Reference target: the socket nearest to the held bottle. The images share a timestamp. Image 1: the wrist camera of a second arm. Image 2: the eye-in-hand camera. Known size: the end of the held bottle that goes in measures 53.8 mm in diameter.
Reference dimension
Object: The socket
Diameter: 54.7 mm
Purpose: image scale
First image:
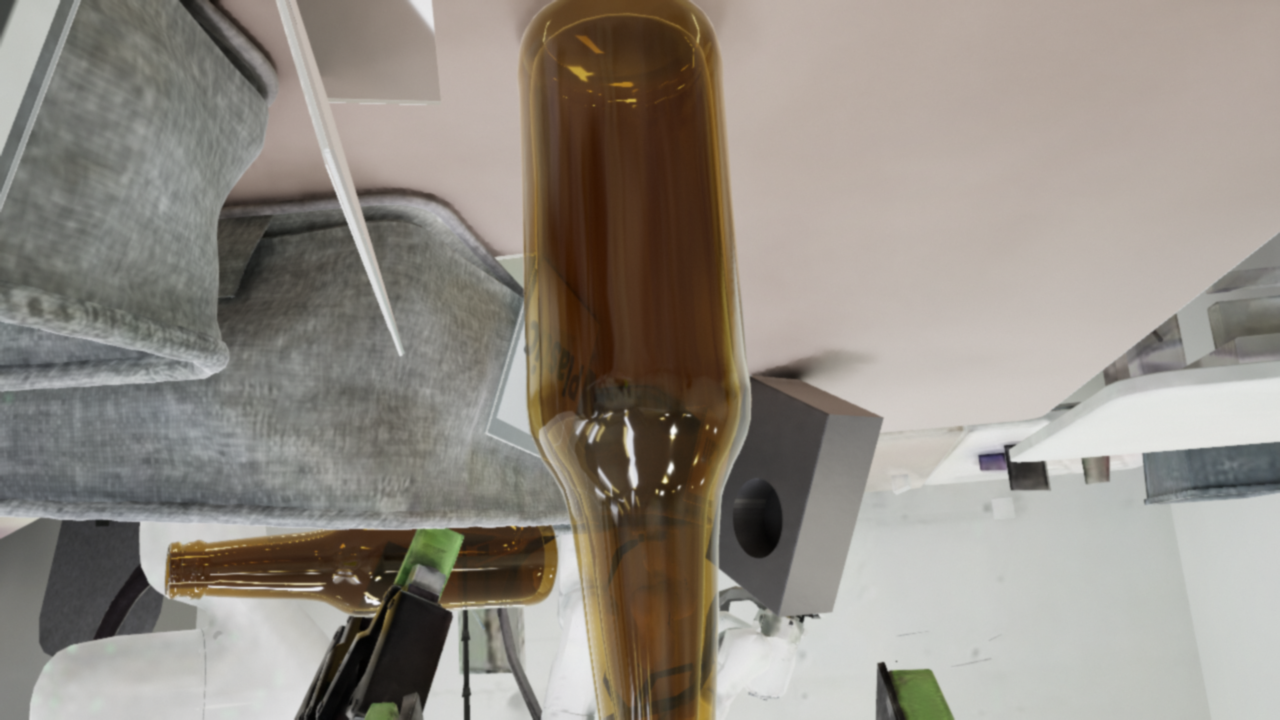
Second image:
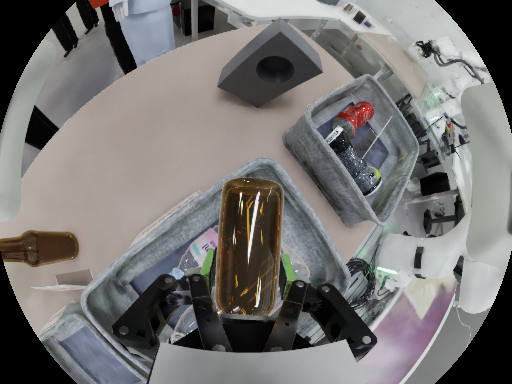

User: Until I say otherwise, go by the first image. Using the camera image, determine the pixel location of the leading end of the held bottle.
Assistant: [541, 557]
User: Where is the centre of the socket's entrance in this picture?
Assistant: [756, 517]
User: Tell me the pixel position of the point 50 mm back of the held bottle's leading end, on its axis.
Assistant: [457, 560]
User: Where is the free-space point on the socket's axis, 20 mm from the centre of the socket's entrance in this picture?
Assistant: [733, 518]
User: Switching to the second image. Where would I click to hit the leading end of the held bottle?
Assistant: [253, 183]
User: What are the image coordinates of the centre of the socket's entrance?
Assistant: [275, 70]
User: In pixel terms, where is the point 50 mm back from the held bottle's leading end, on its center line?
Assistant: [249, 242]
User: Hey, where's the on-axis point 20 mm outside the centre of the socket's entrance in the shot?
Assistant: [274, 79]
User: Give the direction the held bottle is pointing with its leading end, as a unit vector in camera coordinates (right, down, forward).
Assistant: [0.07, -0.98, 0.19]
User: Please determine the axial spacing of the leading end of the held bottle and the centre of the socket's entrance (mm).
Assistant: 175 mm
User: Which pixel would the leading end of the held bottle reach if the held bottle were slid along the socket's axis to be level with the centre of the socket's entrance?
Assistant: [264, 56]
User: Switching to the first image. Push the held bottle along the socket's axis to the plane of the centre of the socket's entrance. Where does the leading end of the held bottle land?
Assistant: [779, 548]
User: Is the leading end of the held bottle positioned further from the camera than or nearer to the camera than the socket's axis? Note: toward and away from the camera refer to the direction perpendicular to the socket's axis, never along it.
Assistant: nearer
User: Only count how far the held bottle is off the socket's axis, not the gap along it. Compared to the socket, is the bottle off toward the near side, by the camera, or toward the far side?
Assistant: Toward the near side, 22 mm.
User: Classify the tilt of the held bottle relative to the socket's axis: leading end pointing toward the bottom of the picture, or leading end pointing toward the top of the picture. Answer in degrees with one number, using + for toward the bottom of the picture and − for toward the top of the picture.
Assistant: 0
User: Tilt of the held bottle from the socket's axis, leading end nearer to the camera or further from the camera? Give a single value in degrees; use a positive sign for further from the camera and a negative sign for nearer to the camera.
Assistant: -1
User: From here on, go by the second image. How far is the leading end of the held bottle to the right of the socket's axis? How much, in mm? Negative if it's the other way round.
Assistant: -15
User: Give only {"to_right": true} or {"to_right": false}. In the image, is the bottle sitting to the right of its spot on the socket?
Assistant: {"to_right": false}
